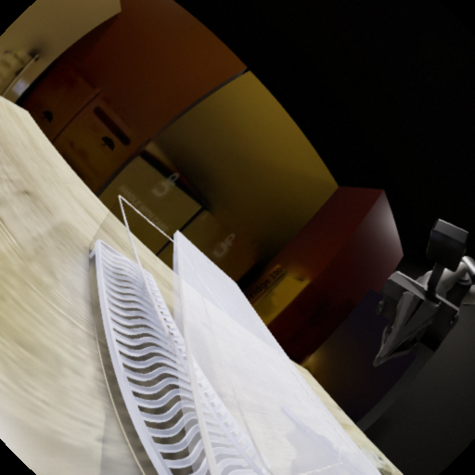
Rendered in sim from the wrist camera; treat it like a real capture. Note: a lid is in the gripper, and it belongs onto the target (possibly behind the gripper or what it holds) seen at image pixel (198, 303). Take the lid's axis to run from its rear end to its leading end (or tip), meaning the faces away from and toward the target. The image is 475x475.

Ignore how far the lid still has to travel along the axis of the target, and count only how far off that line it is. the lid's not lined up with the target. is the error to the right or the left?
to the right

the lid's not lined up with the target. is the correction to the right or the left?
to the left

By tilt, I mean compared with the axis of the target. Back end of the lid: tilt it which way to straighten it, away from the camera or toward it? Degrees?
Away from the camera, 1.6°

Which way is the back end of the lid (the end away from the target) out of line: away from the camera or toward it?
Toward it

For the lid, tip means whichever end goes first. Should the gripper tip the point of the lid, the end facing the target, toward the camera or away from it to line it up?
Toward the camera
